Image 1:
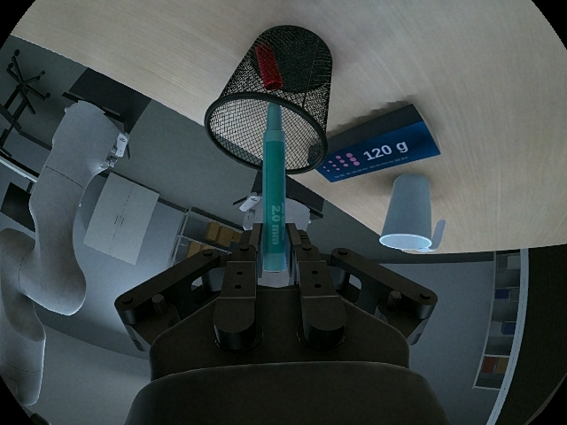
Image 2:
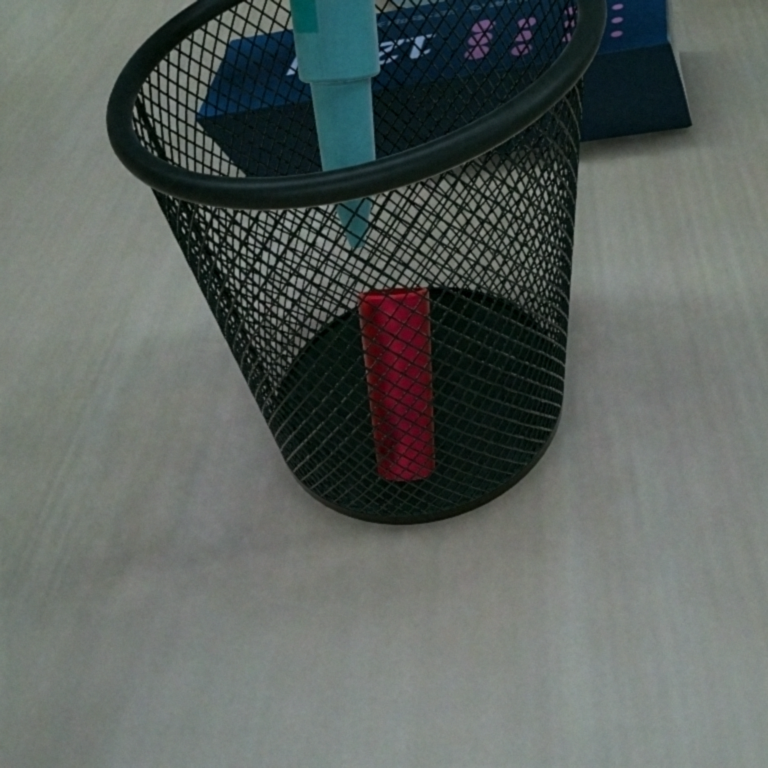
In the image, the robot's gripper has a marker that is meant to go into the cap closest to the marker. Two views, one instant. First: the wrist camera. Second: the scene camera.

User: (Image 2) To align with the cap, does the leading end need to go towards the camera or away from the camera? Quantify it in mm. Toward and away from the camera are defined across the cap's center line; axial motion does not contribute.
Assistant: away, 6 mm
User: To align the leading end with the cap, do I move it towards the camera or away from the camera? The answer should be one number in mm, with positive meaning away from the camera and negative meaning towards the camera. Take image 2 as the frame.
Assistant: 6
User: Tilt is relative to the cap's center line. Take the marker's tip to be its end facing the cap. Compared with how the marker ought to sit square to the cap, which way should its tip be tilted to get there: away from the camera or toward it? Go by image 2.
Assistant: Toward it
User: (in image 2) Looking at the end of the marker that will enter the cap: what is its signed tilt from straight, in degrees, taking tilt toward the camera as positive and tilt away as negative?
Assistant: -15.4°
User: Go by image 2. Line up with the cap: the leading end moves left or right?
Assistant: right
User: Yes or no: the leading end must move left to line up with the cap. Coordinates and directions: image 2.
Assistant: no
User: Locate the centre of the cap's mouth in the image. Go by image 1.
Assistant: (273, 86)
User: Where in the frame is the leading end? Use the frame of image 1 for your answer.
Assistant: (274, 93)
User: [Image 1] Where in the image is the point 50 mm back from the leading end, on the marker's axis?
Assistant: (274, 152)
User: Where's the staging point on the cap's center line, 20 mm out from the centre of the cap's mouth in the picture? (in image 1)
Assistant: (279, 106)
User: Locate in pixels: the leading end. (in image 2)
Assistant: (357, 246)
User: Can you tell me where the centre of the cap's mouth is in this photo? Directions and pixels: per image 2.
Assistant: (392, 291)
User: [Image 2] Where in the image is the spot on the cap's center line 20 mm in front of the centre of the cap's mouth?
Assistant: (385, 202)
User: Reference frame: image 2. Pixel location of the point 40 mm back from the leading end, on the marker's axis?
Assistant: (337, 49)
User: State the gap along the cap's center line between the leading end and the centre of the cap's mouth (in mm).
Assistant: 11 mm
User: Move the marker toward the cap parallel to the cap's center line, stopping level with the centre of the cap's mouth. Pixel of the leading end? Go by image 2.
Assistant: (361, 296)
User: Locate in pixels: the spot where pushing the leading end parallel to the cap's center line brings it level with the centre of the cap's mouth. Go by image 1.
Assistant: (271, 82)
